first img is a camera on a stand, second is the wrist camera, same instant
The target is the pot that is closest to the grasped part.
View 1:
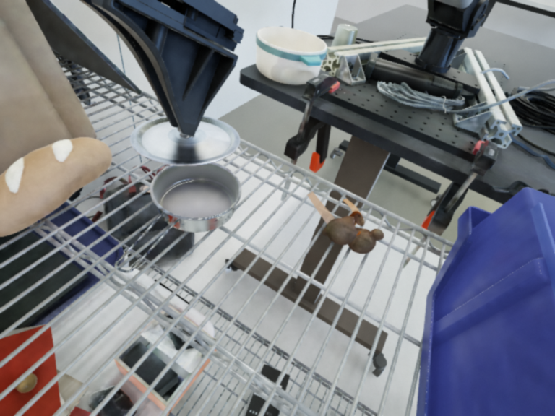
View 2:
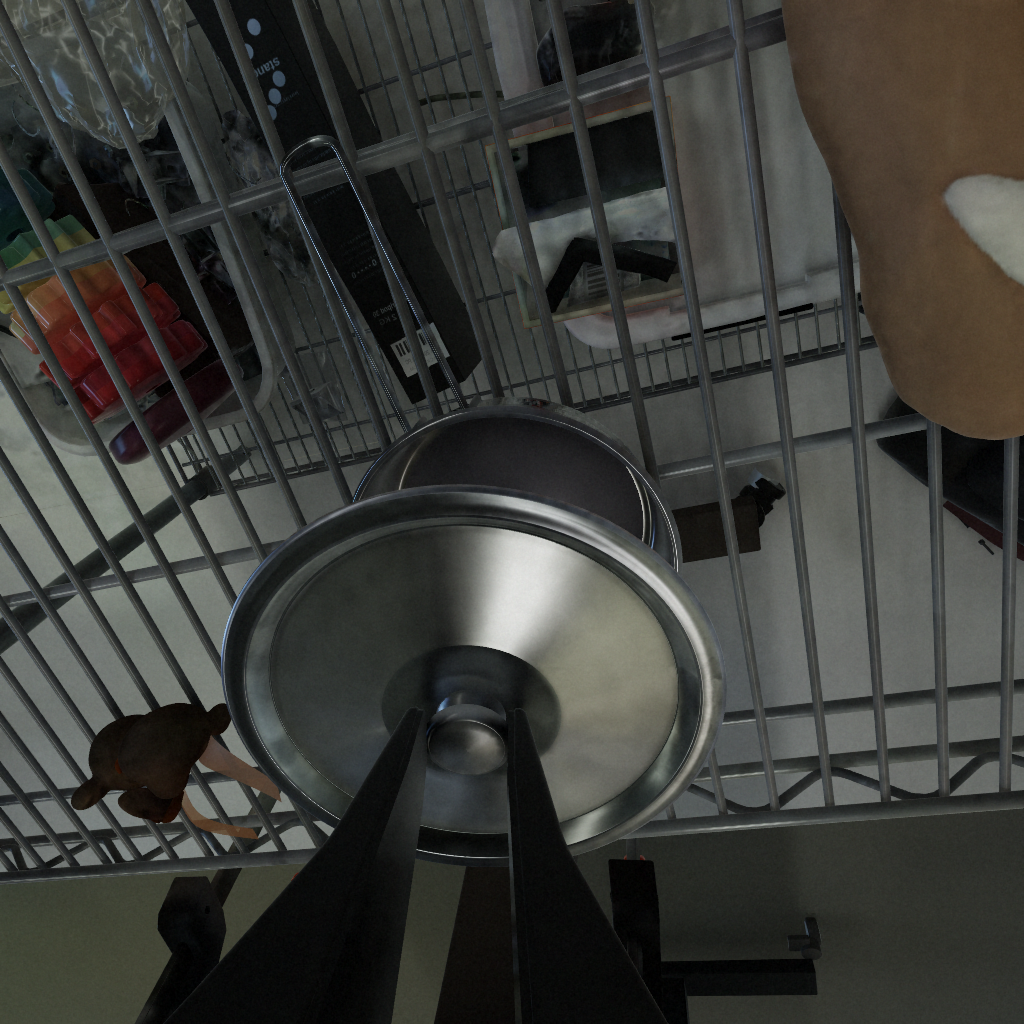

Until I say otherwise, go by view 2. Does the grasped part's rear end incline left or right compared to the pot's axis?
Right

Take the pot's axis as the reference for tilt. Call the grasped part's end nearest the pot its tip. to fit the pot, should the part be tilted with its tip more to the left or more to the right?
right

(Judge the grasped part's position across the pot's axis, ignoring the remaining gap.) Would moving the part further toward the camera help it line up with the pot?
No

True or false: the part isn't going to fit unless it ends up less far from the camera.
False

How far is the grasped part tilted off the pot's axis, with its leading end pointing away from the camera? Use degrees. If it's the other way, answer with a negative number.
-1

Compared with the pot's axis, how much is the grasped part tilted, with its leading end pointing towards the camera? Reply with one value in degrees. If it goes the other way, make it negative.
+1
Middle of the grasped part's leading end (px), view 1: [187, 139]
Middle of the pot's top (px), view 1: [197, 186]
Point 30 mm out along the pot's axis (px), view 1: [196, 165]
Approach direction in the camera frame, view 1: [-0.16, 0.69, 0.70]
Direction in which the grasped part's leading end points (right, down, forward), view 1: [-0.13, 0.76, 0.64]
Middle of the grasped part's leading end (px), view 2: [473, 697]
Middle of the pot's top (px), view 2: [508, 571]
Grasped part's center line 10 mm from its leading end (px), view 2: [468, 735]
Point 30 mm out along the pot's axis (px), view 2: [492, 633]
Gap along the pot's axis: 63 mm
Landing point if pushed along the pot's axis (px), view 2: [513, 545]
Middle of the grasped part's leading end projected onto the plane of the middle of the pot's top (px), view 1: [190, 188]

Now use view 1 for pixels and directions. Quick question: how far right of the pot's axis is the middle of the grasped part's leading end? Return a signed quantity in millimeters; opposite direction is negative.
-8

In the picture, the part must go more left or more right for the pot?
More right

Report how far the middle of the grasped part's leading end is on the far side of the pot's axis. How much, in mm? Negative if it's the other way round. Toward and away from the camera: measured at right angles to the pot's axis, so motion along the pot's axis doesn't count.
-3
